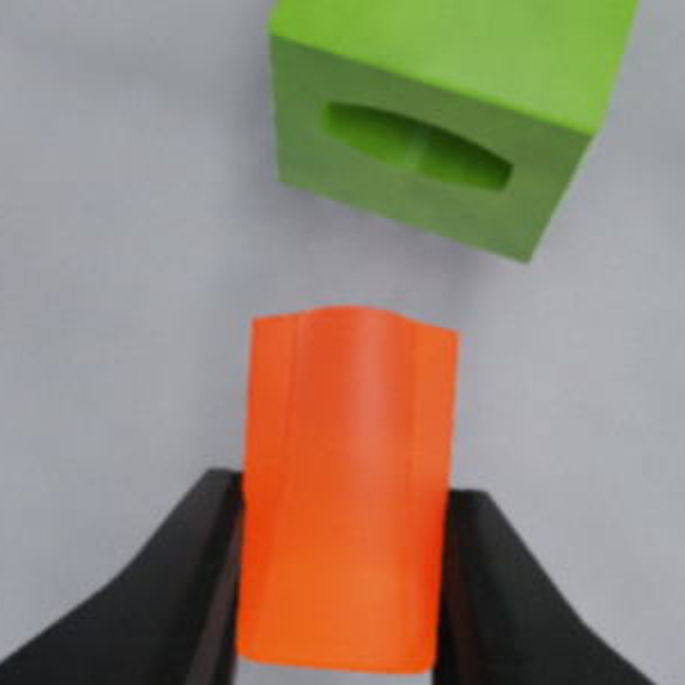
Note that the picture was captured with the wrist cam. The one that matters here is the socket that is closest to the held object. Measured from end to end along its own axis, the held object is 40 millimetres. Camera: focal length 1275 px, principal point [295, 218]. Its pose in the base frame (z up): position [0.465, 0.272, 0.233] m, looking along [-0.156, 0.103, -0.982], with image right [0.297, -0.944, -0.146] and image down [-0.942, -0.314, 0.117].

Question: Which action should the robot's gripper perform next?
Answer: Tilt the held object's tail end 16° left and 15° closer to the camera, pivoting on its leading end. Shift the held object 8.6 mm farther from the camera. Then guide it straight in.
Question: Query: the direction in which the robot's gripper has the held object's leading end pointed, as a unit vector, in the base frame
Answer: [0.95, 0.26, -0.20]
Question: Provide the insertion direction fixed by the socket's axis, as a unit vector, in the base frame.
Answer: [0.88, -0.01, -0.47]
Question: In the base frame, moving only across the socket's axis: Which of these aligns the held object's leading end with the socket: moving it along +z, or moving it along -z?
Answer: -z
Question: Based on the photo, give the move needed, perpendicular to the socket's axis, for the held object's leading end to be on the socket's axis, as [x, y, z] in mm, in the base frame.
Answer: [-4.0, 0.3, -7.6]
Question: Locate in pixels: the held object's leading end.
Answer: [357, 306]
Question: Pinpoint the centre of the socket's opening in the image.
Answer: [414, 147]
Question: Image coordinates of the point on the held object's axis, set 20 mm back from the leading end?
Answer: [345, 478]
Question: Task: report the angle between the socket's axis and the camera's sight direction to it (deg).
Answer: 67
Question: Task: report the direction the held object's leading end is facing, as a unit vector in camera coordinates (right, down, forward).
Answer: [0.07, -1.00, 0.07]
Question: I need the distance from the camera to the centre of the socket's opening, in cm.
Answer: 16.7 cm
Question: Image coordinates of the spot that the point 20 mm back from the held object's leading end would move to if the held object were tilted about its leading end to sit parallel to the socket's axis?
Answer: [299, 467]
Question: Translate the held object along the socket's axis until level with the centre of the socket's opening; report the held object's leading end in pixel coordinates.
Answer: [423, 120]
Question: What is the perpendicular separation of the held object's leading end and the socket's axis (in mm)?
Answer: 8.6
